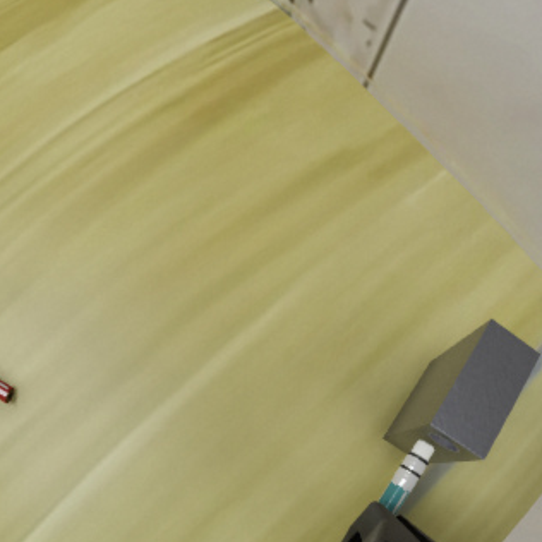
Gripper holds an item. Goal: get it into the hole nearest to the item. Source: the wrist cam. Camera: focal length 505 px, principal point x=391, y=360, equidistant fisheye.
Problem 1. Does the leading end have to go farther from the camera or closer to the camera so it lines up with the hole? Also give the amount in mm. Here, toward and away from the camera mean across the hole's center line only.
Can't tell exactly from this view: somewhere between 4.0 mm closer and 7.0 mm farther. I'd look again from closer, or from another side.
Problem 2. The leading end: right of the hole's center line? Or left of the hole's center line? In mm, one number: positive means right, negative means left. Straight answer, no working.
-4.7
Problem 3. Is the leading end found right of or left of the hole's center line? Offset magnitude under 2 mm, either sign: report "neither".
left
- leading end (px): x=426, y=444
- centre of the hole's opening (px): x=443, y=442
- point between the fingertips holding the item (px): x=377, y=522
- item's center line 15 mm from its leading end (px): x=403, y=481
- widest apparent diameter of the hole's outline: 30 px
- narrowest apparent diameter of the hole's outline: 7 px
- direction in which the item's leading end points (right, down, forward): [0.53, -0.81, 0.26]
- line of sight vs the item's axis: 81°
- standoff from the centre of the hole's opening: 3.0 mm
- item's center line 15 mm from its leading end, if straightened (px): x=404, y=481
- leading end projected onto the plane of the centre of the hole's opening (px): x=431, y=436
